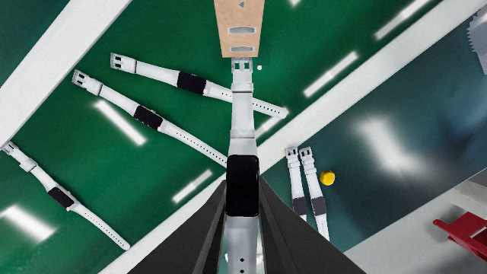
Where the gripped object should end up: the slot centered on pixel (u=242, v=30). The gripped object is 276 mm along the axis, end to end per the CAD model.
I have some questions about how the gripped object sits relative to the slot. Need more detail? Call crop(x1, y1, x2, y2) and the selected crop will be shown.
crop(180, 0, 300, 120)
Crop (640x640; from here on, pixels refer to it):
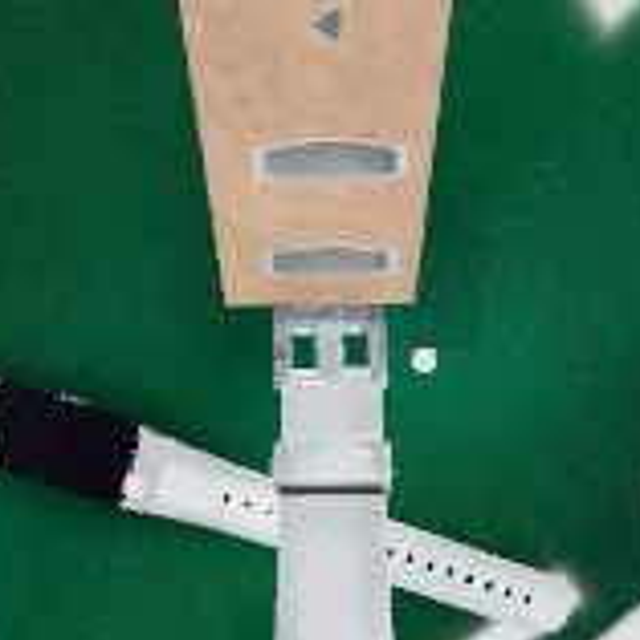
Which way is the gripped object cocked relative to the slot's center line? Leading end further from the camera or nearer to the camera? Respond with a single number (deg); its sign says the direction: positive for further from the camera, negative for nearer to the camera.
0
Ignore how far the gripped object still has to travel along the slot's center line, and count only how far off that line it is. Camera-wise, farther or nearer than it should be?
Farther
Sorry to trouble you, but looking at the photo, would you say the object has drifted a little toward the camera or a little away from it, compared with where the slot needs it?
away
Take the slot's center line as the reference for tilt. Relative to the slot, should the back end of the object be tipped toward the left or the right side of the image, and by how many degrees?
Toward the right side, 2 degrees
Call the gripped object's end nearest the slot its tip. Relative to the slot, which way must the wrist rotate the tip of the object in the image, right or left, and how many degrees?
Left, 2 degrees
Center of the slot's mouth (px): x=330, y=159
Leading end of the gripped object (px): x=328, y=305
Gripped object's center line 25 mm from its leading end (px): x=327, y=416
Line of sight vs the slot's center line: 37 degrees
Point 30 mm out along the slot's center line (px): x=334, y=292
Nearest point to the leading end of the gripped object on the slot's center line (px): x=332, y=241
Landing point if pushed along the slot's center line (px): x=326, y=229
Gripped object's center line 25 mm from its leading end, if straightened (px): x=332, y=417
